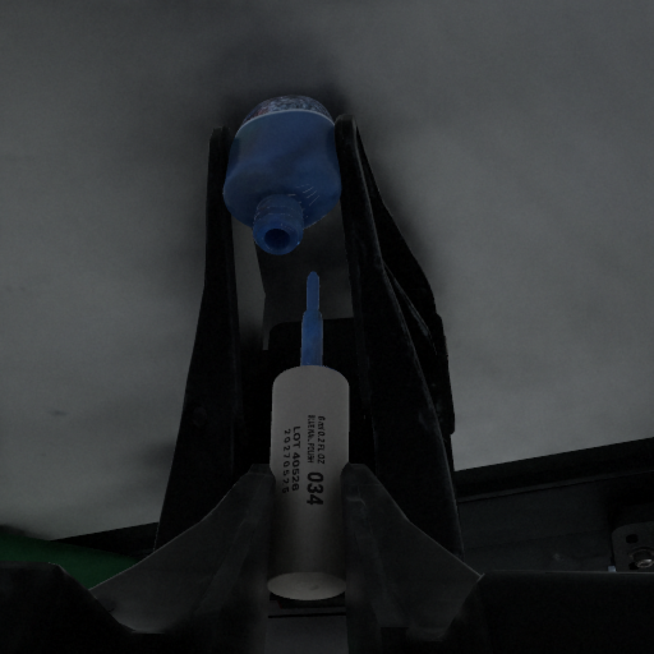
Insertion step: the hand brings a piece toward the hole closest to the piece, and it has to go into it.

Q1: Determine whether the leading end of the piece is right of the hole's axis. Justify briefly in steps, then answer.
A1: Leading end at (313,273), hole at (277,239)
Gap along the axis ≈ 5.8 mm
Pushed straight in, it lands at (313,257)
Its miss has a component of 37.6 px right
Scale that way ≈ 3.97 px/mm
Offset = 37.6 / 3.97 = 9.5 mm
Final answer: Yes
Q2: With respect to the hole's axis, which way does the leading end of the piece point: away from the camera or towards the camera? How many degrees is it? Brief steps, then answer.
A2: Leading end at (313,273)
50 mm back along its center line: (309,450)
If it were straight, that would be at (308,442)
The difference has a component of 9.3 px away from the camera
At about 2.76 px/mm, that's 9.3 / 2.76 = 3.4 mm
Its back end leans asin(3.4 / 50) = 4° that way, so its leading end points towards the camera
Final answer: Towards, 4°
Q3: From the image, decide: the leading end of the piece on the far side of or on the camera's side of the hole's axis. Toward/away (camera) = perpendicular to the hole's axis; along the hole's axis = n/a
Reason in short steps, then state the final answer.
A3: Leading end at (313,273), hole at (277,239)
Gap along the axis ≈ 5.8 mm
Pushed straight in, it lands at (313,257)
Its miss has a component of 16.6 px away from the camera
Scale that way ≈ 3.03 px/mm
Offset = 16.6 / 3.03 = 5.5 mm
Final answer: Far side
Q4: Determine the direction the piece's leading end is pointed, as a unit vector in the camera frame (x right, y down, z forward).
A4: [0.00, -0.77, 0.63]
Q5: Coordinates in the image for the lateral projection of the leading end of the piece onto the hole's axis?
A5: (275,254)
